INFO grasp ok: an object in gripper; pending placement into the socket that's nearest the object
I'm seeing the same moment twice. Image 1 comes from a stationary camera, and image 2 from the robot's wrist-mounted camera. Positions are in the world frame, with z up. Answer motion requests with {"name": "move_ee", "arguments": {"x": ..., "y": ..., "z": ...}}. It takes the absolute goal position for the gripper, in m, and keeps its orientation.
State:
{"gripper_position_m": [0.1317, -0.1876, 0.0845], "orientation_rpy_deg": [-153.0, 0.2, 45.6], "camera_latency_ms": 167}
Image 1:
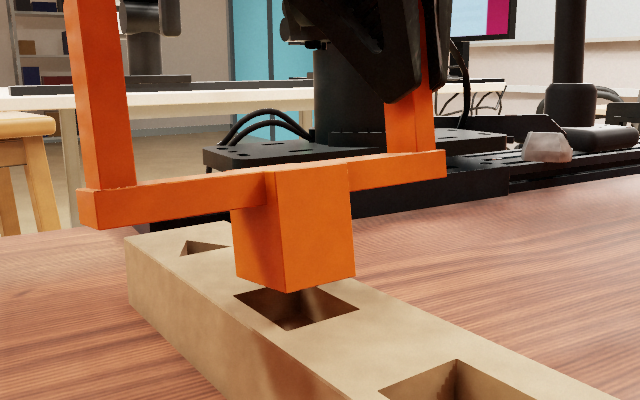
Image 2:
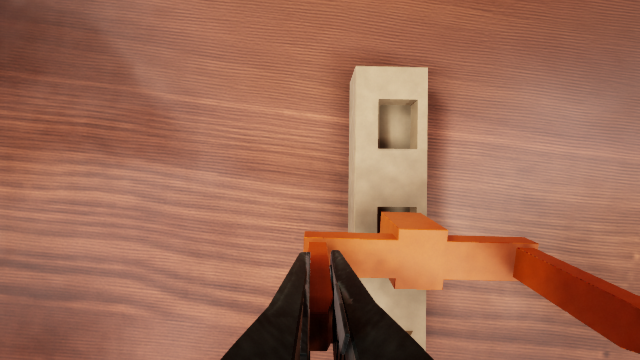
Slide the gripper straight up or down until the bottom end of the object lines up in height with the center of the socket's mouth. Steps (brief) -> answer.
Now at [0.1317, -0.1876, 0.0845]
Move by [0.0000, 0.0000, -0.0068]
x: 0.1317 + 0.0000 = 0.1317
y: -0.1876 + 0.0000 = -0.1876
z: 0.0845 - 0.0068 = 0.0777
So: {"name": "move_ee", "arguments": {"x": 0.1317, "y": -0.1876, "z": 0.0777}}
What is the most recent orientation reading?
[-153.0, 0.2, 45.6]
